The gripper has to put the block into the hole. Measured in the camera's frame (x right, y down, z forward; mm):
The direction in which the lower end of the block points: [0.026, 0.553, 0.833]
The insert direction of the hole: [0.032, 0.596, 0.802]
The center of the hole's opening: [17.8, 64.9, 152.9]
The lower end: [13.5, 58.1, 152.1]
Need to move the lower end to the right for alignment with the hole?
yes
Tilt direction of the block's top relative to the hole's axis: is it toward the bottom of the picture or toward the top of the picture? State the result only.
down
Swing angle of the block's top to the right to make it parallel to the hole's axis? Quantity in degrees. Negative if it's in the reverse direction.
0
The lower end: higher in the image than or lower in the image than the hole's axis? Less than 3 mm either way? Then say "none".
higher
